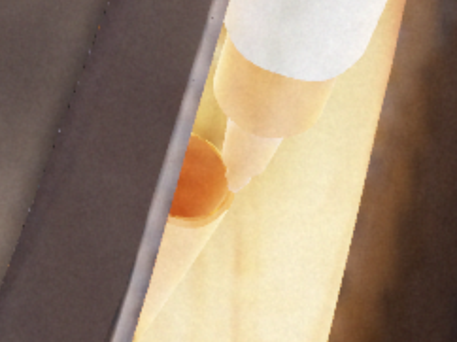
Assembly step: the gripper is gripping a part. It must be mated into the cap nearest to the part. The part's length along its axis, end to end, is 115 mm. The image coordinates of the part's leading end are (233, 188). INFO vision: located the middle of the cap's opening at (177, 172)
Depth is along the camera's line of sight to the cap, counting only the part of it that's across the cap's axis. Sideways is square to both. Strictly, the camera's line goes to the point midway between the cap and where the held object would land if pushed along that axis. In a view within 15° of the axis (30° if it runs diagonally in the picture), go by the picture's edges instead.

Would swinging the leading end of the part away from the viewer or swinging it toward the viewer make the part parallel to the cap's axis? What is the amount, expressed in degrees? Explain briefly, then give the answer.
If it were straight, the part would be seen about 43° from end-on
It's seen about 37° from end-on
Its back end leans 43 - 37 = 6° toward the viewer, so its leading end points away from the viewer
Answer: Toward, 6°
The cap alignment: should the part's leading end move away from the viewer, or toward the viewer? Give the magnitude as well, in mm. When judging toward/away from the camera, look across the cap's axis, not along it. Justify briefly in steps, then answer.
Leading end at (233, 188), cap at (177, 172)
Gap along the axis ≈ 4.7 mm
Pushed straight in, it lands at (215, 215)
Its miss has a component of 16.7 px toward the viewer
Scale that way ≈ 7.6 px/mm
Offset = 16.7 / 7.6 = 2.2 mm
Answer: Away, 2.2 mm
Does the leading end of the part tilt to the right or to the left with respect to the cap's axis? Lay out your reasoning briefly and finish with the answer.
Leading end at (233, 188)
20 mm back along its center line: (282, 55)
If it were straight, that would be at (319, 55)
The difference has a component of 31.4 px to the left
At about 11.51 px/mm, that's 31.4 / 11.51 = 2.7 mm
Its back end leans asin(2.7 / 20) = 8° that way, so its leading end points to the right
Answer: Right
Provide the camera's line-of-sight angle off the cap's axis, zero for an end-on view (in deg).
42°
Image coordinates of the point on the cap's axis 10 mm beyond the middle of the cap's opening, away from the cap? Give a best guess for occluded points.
(214, 111)
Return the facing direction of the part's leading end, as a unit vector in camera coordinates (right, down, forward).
[-0.27, 0.68, 0.69]
